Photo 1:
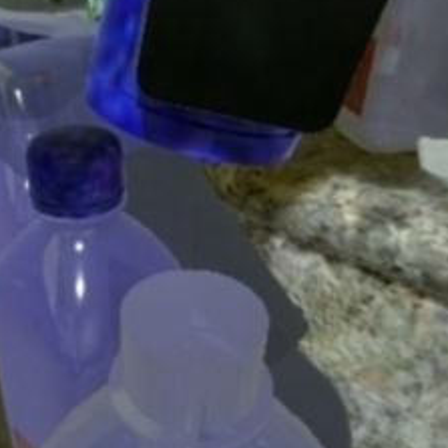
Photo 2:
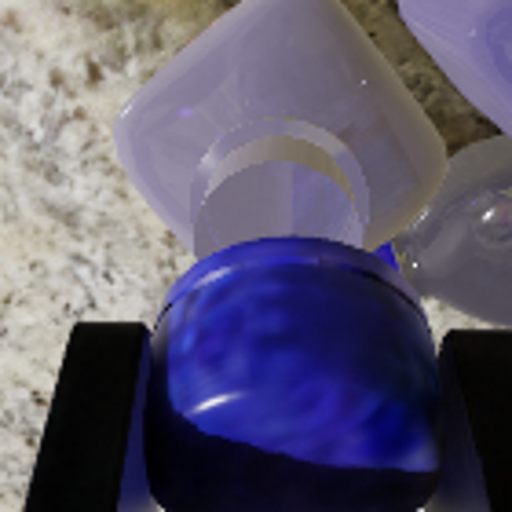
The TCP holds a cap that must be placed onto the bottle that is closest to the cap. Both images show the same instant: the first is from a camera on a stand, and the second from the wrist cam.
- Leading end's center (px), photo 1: (188, 117)
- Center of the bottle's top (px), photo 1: (192, 311)
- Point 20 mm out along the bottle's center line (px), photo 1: (198, 211)
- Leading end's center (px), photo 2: (291, 346)
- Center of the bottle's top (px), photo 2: (278, 243)
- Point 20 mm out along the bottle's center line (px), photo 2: (277, 302)
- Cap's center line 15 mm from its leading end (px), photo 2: (292, 455)
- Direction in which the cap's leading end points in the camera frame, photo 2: [-0.03, -0.59, 0.81]
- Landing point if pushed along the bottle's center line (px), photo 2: (288, 231)
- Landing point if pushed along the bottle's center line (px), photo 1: (181, 305)

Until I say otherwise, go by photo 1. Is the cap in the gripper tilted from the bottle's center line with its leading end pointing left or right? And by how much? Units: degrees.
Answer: Left, 15°

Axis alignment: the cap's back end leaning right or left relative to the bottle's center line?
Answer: Right

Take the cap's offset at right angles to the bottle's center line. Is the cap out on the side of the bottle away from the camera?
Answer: Yes

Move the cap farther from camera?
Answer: No

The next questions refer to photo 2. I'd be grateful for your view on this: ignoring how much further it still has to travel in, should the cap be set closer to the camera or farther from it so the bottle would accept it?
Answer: farther

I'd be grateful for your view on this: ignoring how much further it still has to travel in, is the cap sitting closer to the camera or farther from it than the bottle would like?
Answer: closer
